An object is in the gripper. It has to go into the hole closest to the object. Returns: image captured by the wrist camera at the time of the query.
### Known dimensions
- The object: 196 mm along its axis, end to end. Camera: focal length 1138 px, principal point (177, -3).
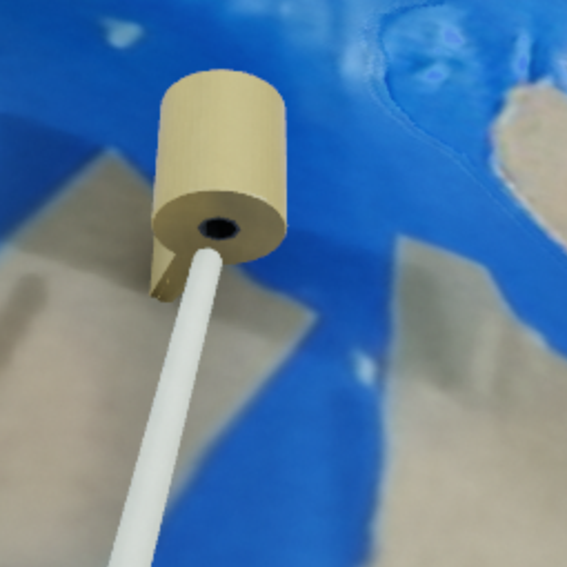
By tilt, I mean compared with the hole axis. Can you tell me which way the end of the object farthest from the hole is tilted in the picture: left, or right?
Left
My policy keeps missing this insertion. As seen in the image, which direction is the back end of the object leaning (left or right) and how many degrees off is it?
Left, 9 degrees
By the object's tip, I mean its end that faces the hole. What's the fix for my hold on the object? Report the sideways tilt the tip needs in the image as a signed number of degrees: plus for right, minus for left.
-9°
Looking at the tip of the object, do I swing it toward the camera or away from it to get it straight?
Toward
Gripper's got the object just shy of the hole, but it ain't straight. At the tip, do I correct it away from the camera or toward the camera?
Toward
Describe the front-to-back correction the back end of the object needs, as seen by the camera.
Leaning away from the camera
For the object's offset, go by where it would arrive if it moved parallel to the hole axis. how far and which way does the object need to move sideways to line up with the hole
2.1 mm right
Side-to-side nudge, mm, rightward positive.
2.1 mm
